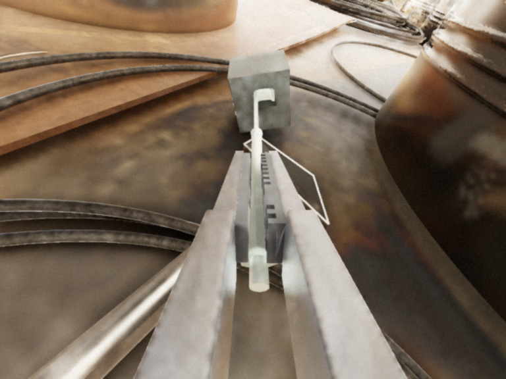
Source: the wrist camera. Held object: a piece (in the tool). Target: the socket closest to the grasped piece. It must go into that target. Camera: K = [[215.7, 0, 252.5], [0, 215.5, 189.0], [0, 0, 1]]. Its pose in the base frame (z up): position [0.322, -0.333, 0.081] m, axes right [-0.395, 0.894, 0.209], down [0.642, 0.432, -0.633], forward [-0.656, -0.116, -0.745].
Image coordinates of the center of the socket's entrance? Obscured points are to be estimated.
[265, 100]
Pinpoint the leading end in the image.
[264, 94]
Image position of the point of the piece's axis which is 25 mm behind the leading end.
[265, 106]
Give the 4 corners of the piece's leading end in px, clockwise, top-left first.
[255, 89], [271, 87], [272, 98], [256, 100]
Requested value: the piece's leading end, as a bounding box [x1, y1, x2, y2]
[255, 87, 272, 100]
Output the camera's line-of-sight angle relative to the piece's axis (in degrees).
18°
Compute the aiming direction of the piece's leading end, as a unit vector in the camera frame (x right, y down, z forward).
[0.00, -0.66, 0.75]
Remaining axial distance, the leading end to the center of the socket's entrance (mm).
2.7 mm
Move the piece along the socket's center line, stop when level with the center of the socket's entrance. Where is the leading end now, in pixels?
[263, 92]
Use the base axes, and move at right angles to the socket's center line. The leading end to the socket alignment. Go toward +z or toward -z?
-z
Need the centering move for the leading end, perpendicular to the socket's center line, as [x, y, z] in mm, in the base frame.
[-1.0, 2.2, -6.0]
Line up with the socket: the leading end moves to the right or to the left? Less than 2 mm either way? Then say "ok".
ok
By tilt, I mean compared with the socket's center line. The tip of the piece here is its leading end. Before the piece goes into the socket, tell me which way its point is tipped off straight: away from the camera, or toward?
Away
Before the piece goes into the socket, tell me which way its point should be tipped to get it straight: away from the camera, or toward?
Toward
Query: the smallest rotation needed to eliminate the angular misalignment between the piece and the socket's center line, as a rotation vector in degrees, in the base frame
[-3, 7, 3]
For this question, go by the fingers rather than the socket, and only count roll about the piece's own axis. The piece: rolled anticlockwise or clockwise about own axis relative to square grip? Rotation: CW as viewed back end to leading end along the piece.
Anticlockwise
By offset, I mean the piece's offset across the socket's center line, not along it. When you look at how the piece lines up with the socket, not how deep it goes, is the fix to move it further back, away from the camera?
Yes
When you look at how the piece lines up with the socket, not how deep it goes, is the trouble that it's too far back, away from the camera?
No
